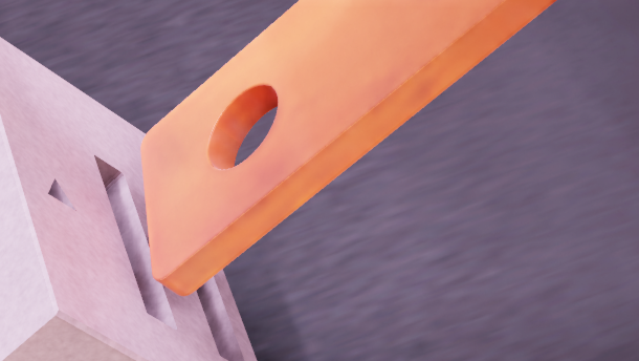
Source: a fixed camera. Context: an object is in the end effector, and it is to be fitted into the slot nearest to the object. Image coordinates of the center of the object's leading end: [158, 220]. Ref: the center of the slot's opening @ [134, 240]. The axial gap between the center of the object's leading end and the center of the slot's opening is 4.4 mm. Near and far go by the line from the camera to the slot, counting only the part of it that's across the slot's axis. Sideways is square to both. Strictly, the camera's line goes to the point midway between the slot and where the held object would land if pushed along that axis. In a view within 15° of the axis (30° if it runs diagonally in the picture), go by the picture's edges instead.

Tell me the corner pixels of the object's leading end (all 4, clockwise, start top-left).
[137, 140], [164, 159], [180, 304], [152, 285]
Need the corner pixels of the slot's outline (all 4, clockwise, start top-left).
[93, 154], [123, 173], [178, 331], [147, 313]
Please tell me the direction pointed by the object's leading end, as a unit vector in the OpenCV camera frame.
[-0.69, 0.54, 0.48]
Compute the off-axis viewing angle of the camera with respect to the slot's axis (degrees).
69
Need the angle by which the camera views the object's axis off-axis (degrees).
64
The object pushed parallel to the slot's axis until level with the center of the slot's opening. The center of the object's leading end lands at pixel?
[135, 240]
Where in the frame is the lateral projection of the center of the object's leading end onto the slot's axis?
[158, 220]
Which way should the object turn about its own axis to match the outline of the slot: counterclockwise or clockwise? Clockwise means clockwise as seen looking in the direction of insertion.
counterclockwise
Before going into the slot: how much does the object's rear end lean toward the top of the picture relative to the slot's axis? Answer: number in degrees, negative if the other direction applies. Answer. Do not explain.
-1
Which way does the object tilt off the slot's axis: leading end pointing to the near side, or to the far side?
far side
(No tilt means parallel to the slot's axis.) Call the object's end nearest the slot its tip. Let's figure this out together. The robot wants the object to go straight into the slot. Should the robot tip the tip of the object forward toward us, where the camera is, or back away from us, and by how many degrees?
Forward toward us, 6 degrees.
